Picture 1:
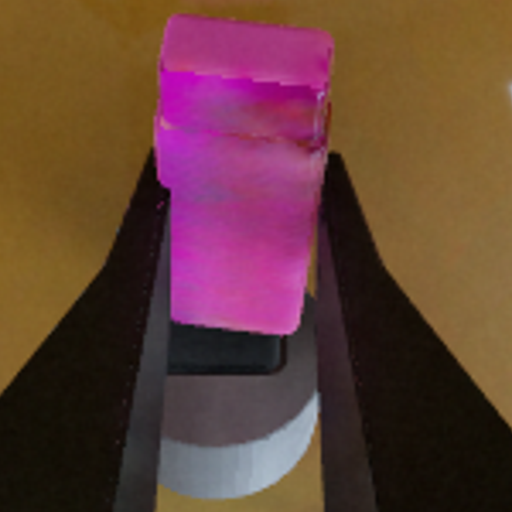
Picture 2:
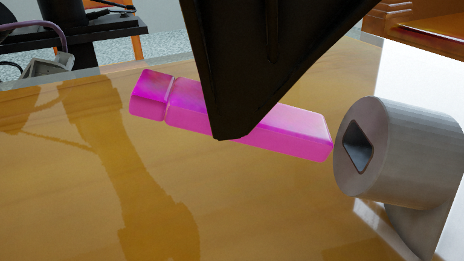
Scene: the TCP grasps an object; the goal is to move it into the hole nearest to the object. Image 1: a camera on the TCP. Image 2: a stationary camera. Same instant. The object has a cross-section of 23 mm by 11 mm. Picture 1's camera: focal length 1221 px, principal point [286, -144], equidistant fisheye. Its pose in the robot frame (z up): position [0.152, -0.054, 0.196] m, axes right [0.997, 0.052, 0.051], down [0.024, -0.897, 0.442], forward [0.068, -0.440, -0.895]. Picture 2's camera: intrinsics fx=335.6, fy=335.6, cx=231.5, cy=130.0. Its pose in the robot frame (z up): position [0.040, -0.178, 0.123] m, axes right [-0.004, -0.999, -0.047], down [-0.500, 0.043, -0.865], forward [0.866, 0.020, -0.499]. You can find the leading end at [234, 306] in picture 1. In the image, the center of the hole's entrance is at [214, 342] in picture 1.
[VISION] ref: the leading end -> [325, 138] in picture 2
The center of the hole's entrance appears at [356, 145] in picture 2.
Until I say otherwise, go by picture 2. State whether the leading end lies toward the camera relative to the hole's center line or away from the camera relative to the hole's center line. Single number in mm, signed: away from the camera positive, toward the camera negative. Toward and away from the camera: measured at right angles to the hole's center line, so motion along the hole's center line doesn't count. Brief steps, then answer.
Picture 2: leading end at [325, 138], hole at [356, 145]
Picture 1: leading end at [234, 306], hole at [214, 342]
Let g be the gap along the axis, d the offset away from picture 2's camera, and s the offset downward in picture 2
s ≈ 0.0 mm
In picture 2 it looks 12.4 mm out along the axis: 0.88 g + 0.47 d = 12.4
In picture 1 it looks 3.5 mm across the axis (right is positive): 0.89 d - 0.46 s = 3.5
Solving: g = 12.0 mm, d = 3.9 mm
So: +3.9
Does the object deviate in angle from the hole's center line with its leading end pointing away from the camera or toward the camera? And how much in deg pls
1 degree away
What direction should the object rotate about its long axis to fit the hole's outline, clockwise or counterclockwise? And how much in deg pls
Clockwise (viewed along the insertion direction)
8 degrees counterclockwise
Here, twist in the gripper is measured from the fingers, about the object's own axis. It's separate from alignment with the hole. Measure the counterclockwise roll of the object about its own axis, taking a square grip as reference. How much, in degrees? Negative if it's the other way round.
-6
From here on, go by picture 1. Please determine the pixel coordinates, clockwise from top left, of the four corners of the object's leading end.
[175, 272], [300, 287], [294, 339], [166, 324]
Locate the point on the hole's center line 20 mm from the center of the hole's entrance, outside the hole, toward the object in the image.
[214, 294]
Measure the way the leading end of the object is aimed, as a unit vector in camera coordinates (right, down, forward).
[-0.06, 0.70, 0.71]
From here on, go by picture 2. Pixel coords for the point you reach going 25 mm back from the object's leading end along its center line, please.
[268, 124]
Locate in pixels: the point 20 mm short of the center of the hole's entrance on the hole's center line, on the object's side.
[310, 135]
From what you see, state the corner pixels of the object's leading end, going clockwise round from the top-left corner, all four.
[325, 113], [337, 147], [325, 165], [315, 131]
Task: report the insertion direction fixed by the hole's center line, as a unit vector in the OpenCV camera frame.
[0.97, 0.20, 0.14]
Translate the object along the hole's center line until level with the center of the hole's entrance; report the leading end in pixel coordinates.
[352, 144]
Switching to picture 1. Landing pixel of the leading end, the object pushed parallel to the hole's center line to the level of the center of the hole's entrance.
[233, 334]
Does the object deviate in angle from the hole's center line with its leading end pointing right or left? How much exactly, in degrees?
0 degrees
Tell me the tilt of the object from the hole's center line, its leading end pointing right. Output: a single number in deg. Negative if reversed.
0
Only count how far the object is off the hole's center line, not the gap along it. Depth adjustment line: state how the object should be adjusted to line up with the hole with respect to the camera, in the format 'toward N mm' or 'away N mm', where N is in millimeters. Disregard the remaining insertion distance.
toward 1.8 mm
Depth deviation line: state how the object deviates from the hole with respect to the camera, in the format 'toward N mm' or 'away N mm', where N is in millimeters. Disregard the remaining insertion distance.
away 1.8 mm
